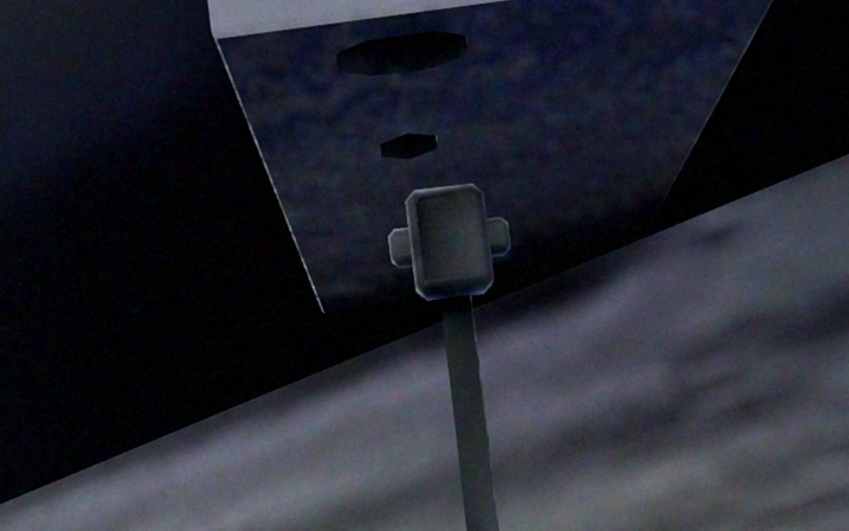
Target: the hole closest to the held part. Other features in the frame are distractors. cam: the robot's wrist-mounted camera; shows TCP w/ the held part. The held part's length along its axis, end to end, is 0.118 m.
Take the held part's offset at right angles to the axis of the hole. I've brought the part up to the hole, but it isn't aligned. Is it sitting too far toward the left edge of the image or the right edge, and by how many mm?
The right edge, 1.7 mm
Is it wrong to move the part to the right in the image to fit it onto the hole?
Yes
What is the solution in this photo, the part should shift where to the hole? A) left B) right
A
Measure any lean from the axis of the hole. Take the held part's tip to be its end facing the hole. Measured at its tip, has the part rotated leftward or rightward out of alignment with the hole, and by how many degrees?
Rightward, 5°
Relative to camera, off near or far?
Near
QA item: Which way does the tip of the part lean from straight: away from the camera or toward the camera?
The tip leans 8° toward the camera.
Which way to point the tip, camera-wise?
Away from the camera.
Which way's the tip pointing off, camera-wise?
Toward the camera.
